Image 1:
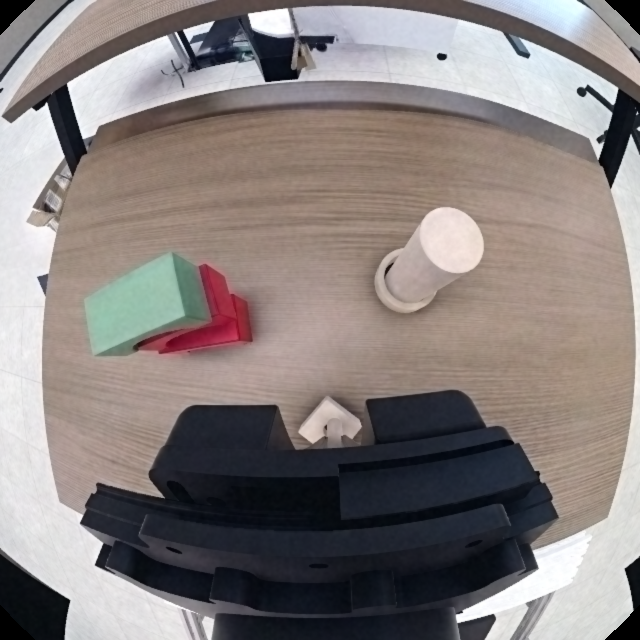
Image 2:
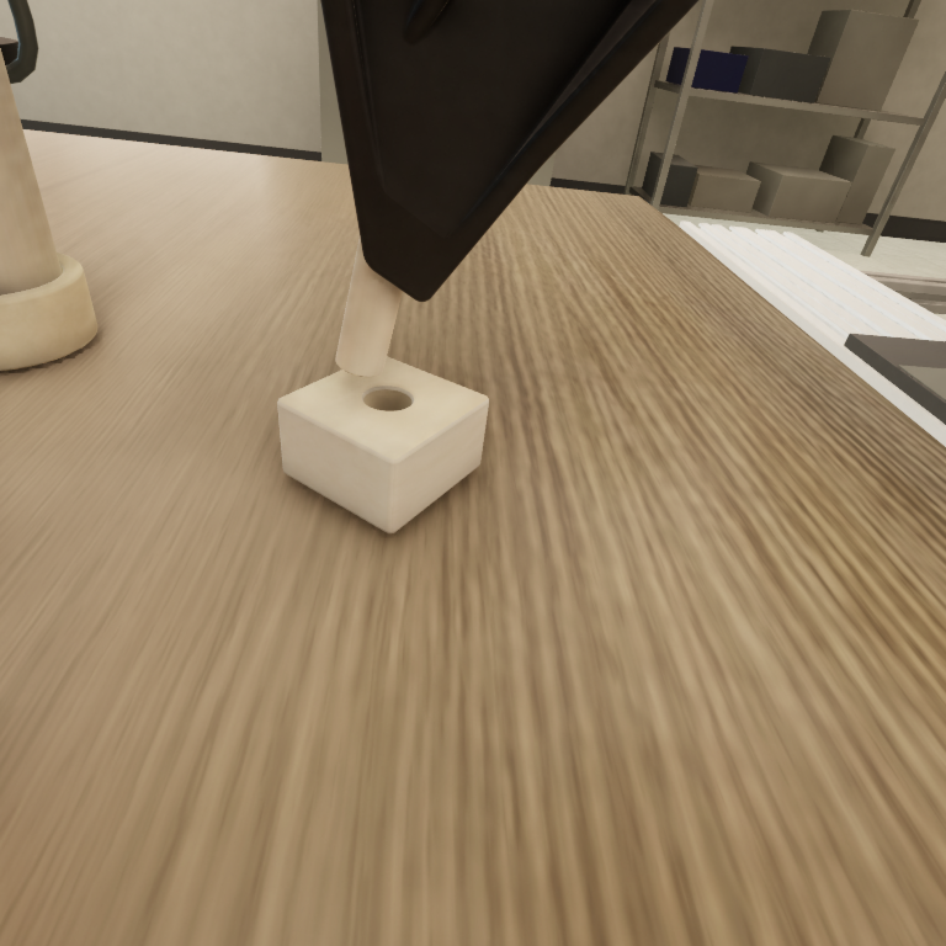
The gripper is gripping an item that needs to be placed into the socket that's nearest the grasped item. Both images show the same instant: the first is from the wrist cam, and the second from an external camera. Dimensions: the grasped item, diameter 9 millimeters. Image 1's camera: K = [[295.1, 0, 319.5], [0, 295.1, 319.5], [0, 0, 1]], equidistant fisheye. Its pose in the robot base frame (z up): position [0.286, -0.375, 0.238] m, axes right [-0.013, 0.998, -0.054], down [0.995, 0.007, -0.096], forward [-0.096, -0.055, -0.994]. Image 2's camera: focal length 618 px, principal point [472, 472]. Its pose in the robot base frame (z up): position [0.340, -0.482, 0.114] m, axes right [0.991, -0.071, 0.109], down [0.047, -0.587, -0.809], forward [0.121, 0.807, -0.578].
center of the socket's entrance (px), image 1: [330, 430]
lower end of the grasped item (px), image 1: [334, 424]
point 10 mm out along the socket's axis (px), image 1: [330, 435]
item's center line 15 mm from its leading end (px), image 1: [334, 435]
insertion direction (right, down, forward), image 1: [0.05, 0.10, 0.99]
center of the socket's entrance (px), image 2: [388, 396]
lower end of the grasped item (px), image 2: [359, 366]
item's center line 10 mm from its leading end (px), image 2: [370, 316]
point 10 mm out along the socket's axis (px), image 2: [389, 348]
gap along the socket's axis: 4.9 mm
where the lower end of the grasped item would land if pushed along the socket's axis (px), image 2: [359, 389]
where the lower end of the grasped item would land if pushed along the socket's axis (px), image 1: [334, 422]
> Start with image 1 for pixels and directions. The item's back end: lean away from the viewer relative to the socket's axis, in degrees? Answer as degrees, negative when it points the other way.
+11
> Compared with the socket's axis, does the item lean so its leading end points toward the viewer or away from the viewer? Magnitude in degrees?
toward, 11 deg
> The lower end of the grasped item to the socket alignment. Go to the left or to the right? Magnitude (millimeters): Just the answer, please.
left, 2.0 mm
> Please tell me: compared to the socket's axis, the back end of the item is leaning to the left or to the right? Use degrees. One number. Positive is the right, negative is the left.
+1
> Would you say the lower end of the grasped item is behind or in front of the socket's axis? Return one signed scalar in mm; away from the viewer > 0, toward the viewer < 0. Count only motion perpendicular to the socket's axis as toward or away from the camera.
-5.7
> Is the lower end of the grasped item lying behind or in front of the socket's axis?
in front
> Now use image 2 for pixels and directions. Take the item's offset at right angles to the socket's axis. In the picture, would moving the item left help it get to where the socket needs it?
No
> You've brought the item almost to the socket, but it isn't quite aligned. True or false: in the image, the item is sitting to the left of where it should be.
True
